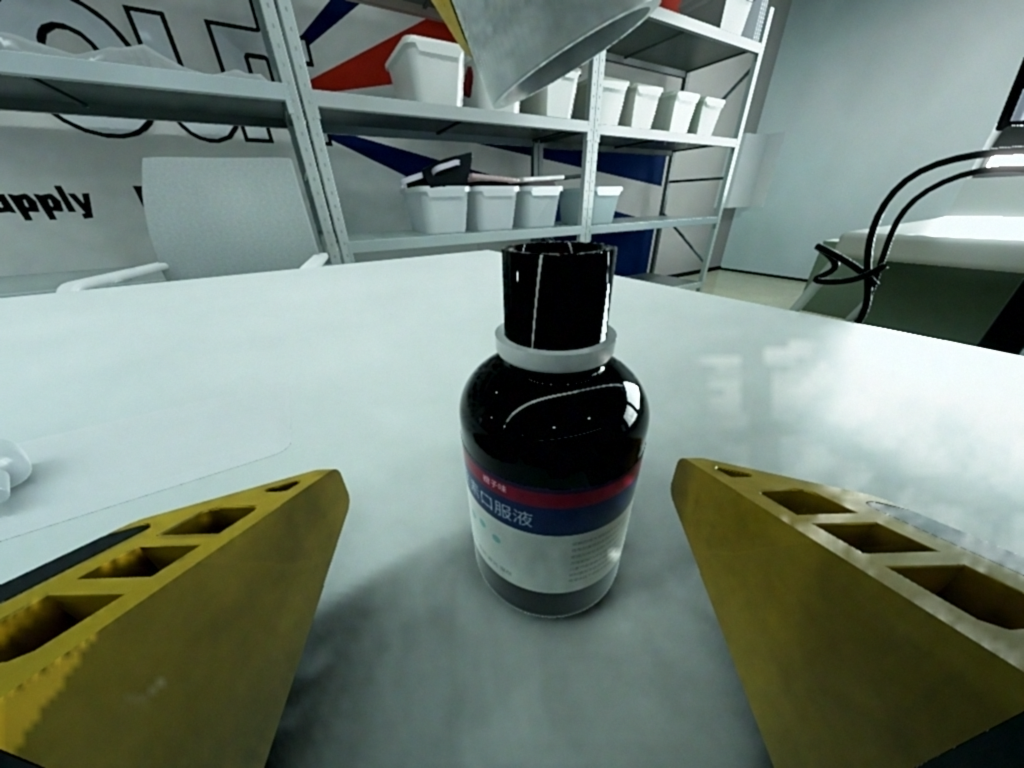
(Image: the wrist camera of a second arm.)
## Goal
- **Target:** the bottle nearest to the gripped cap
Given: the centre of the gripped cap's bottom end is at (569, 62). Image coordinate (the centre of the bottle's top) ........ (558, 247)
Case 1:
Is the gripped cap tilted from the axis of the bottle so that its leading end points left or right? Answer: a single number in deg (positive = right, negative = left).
23
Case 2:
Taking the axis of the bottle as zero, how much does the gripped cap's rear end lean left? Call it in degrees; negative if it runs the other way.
23
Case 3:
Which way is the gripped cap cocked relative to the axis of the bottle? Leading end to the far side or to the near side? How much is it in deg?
Far side, 8°
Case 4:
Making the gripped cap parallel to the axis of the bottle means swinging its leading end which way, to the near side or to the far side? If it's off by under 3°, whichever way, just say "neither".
Near side
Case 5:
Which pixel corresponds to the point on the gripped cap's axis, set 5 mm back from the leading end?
(558, 20)
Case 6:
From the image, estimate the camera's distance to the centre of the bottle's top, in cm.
7.3 cm
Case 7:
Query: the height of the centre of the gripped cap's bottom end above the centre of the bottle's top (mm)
28 mm
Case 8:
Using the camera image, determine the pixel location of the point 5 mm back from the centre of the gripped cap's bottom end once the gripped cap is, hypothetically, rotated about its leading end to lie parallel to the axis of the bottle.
(571, 17)
